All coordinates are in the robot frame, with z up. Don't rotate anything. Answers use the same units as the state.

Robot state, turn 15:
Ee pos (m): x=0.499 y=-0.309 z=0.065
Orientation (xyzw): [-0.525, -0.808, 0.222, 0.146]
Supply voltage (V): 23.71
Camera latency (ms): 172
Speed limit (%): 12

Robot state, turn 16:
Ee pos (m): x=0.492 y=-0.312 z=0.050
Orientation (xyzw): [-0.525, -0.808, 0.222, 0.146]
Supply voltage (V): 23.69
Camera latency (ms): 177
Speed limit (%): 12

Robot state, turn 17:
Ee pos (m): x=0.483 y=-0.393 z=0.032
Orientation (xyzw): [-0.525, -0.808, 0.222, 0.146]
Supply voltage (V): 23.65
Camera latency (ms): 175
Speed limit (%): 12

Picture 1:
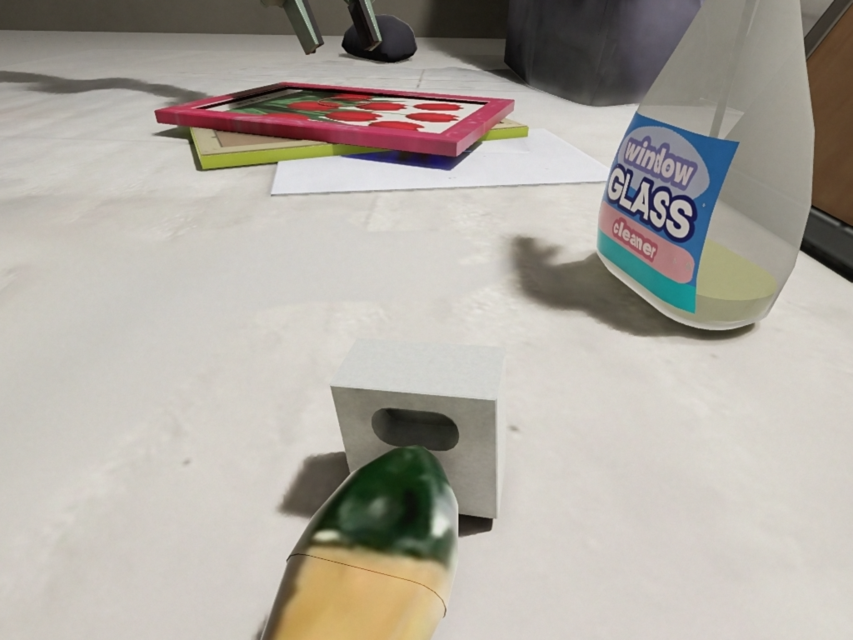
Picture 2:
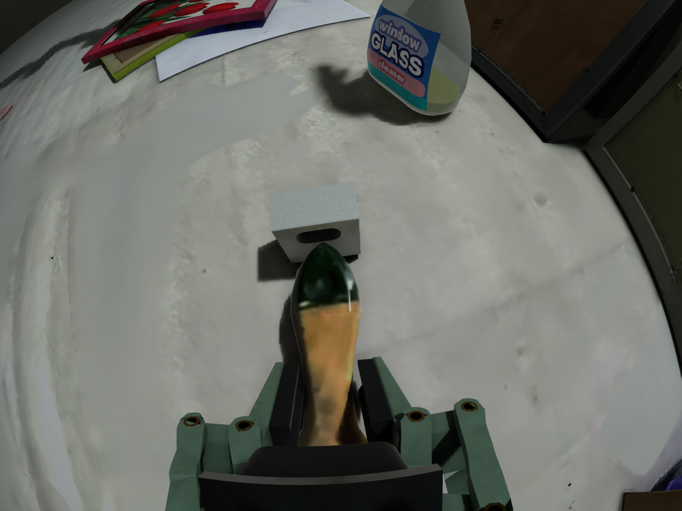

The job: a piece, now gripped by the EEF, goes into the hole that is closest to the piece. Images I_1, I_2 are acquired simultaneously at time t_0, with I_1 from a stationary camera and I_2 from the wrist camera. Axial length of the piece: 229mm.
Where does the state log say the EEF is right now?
x=0.483 y=-0.393 z=0.032

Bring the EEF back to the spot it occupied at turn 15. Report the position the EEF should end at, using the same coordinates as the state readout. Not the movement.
x=0.499 y=-0.309 z=0.065
